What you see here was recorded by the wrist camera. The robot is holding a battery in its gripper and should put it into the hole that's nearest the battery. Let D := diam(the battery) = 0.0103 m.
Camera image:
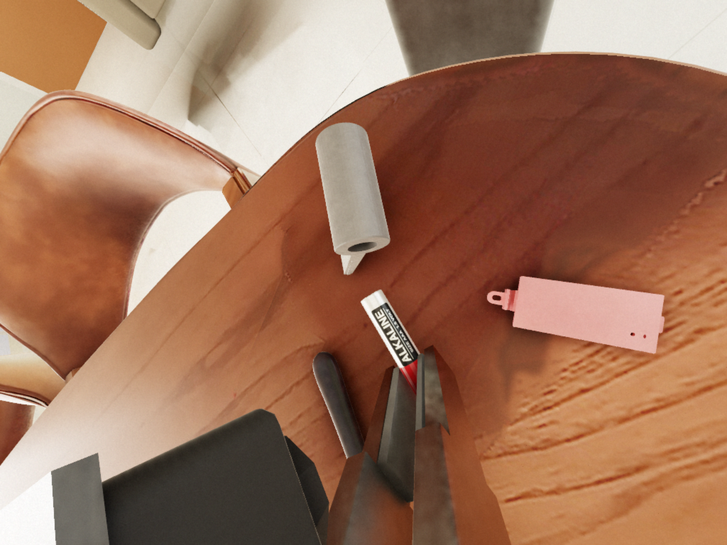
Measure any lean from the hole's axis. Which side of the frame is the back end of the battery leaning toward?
Right

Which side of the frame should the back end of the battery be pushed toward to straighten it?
Left

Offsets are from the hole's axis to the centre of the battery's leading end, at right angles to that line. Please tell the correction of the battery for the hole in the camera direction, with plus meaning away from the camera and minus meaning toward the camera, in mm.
-2.9 mm

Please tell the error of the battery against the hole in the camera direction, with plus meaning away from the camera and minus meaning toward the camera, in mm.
+2.9 mm

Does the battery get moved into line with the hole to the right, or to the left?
right
